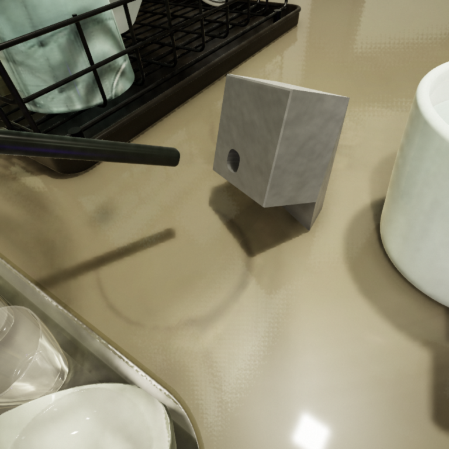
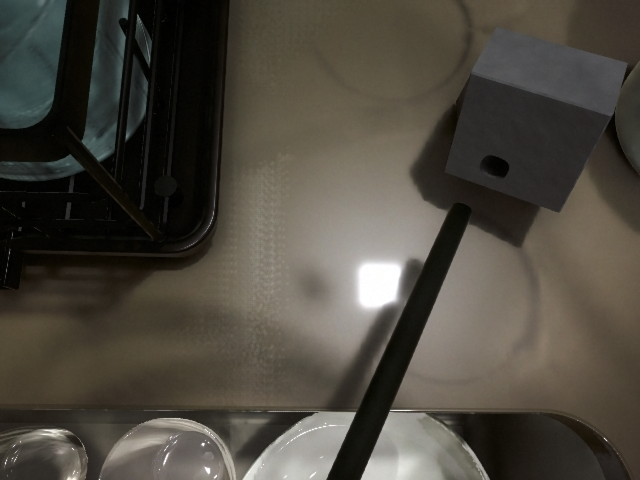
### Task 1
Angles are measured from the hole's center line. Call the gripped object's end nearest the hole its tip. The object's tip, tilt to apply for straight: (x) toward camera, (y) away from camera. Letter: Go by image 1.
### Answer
x

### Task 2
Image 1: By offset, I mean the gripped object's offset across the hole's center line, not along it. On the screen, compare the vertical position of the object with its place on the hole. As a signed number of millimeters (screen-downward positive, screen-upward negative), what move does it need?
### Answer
+1.7 mm

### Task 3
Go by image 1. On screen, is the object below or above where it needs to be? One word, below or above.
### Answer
above

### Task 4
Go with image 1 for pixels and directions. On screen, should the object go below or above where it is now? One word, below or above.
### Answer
below

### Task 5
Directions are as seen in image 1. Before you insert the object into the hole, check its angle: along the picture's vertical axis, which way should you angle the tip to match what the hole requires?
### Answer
Up

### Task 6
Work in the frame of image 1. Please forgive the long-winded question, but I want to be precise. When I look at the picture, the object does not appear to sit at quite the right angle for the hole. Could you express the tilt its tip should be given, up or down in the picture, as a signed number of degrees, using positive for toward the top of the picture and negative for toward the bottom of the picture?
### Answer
+5°

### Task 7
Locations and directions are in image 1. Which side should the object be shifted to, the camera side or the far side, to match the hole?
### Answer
The camera side, 3.8 mm.

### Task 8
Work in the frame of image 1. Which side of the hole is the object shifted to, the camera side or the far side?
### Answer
The far side, 3.8 mm.

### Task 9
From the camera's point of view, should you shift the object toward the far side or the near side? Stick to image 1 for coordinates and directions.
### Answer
The near side
